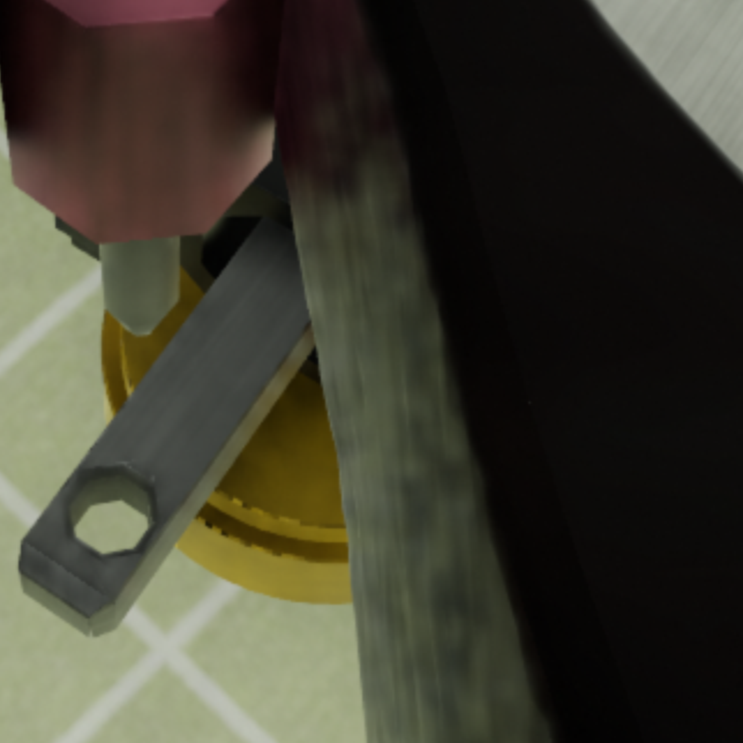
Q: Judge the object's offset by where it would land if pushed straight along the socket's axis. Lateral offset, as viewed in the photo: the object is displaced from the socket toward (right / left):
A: Right
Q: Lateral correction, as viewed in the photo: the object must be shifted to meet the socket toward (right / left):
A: Left
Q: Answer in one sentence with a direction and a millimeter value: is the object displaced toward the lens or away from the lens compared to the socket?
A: It is displaced 3.3 mm away from the lens.
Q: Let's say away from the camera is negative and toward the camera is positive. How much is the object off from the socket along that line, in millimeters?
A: -3.3 mm
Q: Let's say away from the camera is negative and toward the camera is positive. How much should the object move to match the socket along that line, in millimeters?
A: +3.3 mm
